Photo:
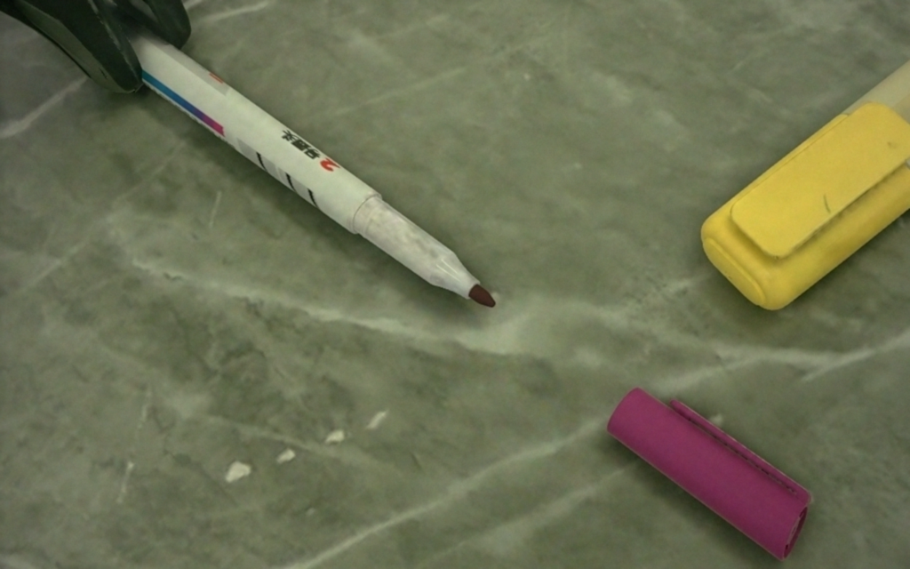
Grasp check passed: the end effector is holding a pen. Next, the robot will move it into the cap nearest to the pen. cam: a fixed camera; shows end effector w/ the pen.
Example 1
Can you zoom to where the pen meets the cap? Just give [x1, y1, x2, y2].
[390, 130, 760, 500]
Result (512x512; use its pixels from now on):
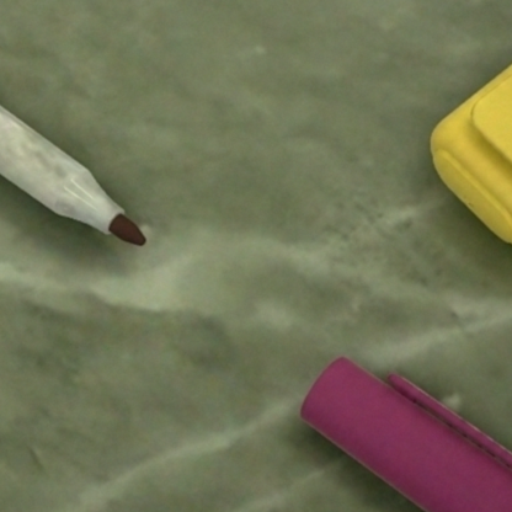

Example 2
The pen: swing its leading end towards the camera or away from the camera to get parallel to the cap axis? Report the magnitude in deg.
0°

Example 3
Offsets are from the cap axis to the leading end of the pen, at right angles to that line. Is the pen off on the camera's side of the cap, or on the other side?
the camera's side

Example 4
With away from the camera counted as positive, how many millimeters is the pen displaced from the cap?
-1.5 mm
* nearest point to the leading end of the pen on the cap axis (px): (139, 256)
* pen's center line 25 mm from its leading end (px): (17, 151)
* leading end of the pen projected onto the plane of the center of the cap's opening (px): (328, 374)
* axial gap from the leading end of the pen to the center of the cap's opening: 3.37 cm
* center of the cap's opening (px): (322, 387)
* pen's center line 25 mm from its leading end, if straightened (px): (16, 152)
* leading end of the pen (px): (144, 243)
